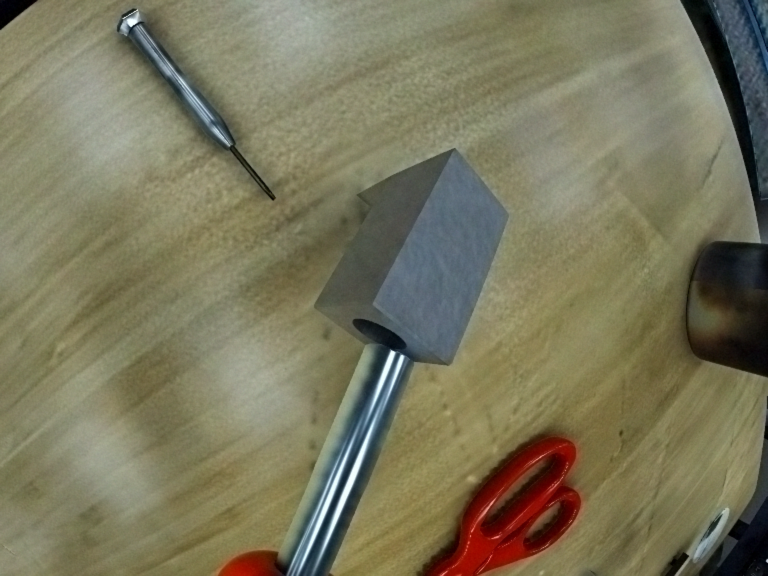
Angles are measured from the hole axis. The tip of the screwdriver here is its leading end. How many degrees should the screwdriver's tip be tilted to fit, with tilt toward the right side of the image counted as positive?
4.1°

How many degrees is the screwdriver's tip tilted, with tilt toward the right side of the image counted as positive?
-4.1°

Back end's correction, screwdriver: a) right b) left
b

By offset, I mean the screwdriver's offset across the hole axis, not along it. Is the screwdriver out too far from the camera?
Yes

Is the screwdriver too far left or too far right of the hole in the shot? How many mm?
Right, 3.7 mm

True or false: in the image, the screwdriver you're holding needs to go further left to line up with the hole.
True

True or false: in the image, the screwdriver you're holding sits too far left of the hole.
False
